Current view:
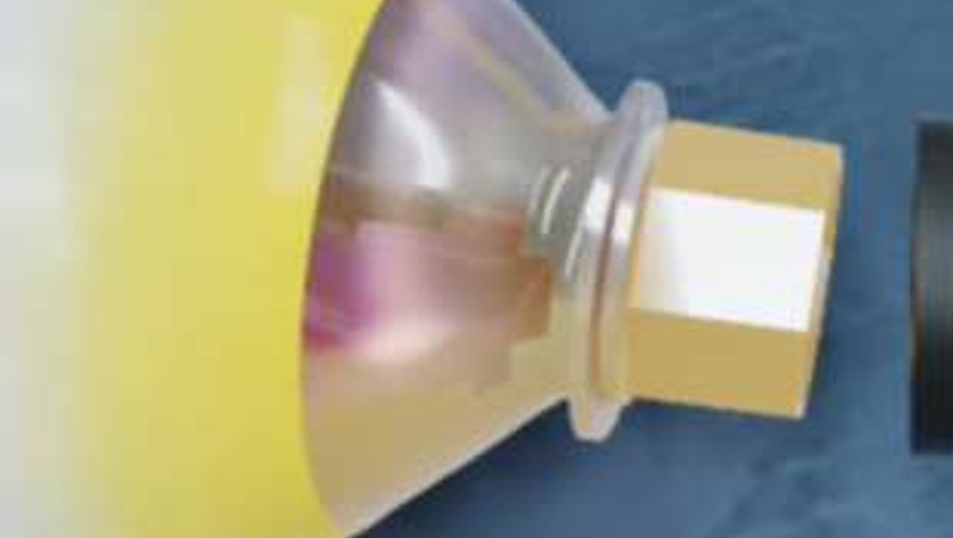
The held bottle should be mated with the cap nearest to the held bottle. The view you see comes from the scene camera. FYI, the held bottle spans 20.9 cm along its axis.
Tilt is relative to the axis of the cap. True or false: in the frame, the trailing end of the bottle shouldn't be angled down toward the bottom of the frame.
False

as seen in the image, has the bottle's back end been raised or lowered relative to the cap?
it's been raised.
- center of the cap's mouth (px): (912,285)
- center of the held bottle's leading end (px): (822,284)
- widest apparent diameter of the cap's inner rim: 302 px
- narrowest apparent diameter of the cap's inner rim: 6 px
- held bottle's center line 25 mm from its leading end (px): (512,243)
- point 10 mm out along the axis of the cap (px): (790,284)
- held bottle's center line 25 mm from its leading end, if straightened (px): (508,281)
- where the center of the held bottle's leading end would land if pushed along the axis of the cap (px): (912,285)
